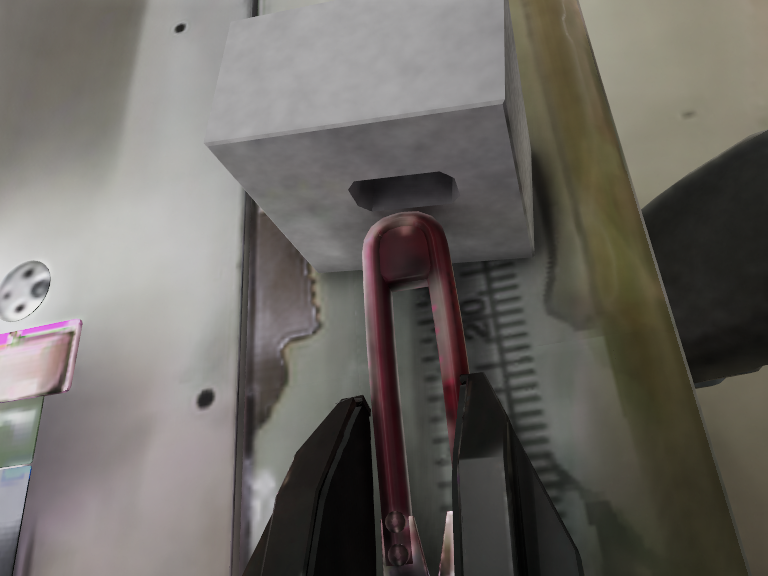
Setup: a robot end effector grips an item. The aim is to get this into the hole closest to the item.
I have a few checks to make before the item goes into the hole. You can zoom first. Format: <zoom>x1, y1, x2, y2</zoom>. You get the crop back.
<zoom>220, 120, 640, 540</zoom>
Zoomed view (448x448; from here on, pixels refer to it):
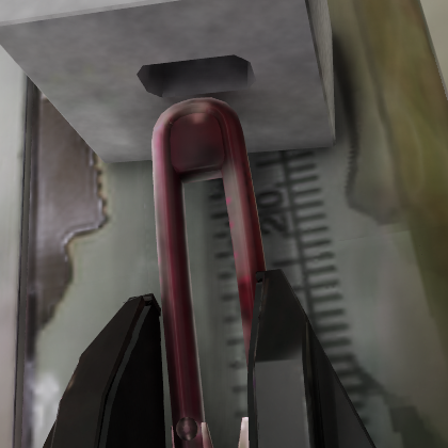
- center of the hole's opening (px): (196,77)
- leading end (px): (194,103)
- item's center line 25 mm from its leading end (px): (206,216)
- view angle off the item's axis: 63°
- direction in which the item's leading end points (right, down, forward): [-0.08, -0.93, 0.36]
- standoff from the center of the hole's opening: 2.3 mm
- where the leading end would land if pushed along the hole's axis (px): (195,93)
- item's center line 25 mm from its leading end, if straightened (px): (187,214)
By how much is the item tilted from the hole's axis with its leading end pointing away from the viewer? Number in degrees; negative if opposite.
-3
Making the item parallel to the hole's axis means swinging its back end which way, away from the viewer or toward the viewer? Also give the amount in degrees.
toward, 3°
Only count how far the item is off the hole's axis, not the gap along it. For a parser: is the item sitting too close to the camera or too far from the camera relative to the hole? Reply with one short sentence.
It is too far from the camera.
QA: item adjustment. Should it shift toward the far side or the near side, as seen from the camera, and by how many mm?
Near side, 6.3 mm
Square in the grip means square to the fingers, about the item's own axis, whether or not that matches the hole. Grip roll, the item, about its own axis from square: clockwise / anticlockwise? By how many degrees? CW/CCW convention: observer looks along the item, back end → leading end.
clockwise, 6°
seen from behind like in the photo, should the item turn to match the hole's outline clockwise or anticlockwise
anticlockwise
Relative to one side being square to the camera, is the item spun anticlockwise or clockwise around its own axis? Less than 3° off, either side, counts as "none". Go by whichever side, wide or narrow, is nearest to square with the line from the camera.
anticlockwise
